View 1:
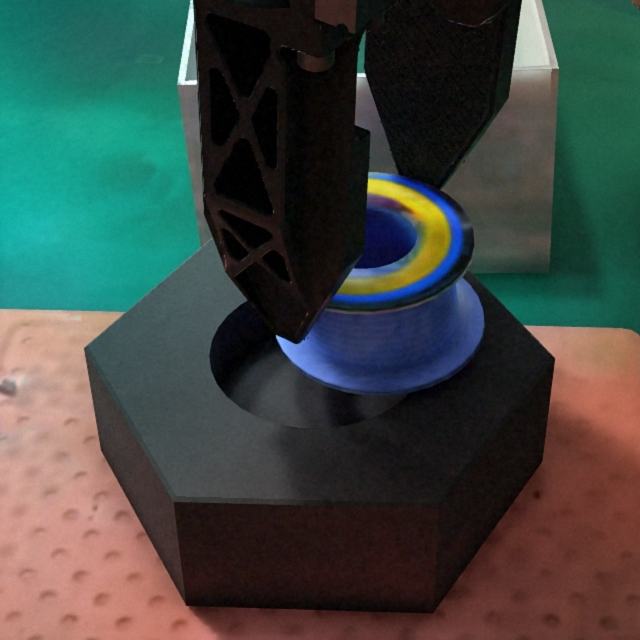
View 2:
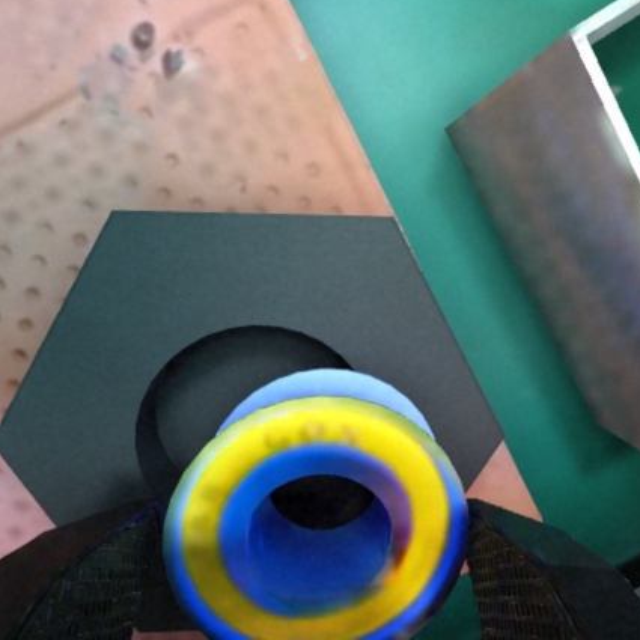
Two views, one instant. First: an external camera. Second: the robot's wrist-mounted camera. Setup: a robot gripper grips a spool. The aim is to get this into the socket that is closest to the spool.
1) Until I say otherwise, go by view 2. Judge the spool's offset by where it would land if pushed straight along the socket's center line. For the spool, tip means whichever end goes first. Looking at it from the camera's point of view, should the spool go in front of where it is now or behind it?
front
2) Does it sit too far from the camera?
Yes.
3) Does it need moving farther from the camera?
No.
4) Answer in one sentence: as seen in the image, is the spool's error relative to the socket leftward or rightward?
Its error is rightward.
